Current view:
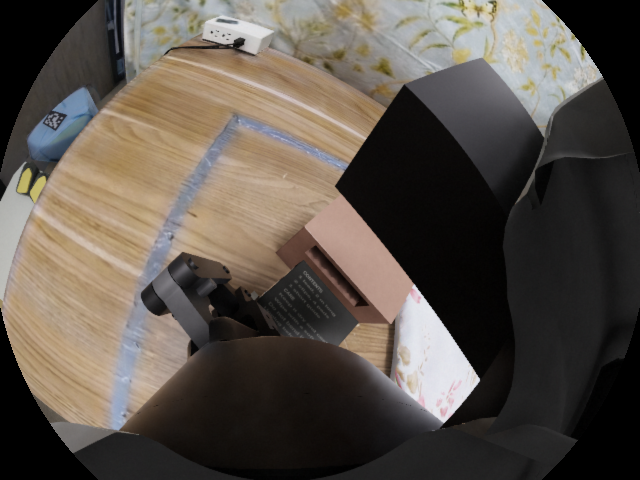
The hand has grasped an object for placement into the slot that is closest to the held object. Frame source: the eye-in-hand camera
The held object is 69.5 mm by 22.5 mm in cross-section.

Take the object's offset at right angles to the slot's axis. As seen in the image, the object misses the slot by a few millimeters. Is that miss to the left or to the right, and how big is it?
To the right, 1.7 mm

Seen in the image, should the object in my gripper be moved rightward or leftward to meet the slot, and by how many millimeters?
Leftward, 1.7 mm

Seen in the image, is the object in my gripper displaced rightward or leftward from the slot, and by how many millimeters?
Rightward, 1.7 mm

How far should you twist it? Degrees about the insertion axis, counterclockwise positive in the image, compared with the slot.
-3.5

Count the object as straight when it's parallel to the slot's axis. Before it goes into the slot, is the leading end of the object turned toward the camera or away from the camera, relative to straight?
toward

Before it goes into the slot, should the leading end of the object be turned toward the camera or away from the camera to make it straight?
away

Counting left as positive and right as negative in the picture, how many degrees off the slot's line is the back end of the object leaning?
3.8°

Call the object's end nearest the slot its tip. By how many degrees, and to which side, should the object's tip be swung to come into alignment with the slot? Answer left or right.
3.8 degrees, left
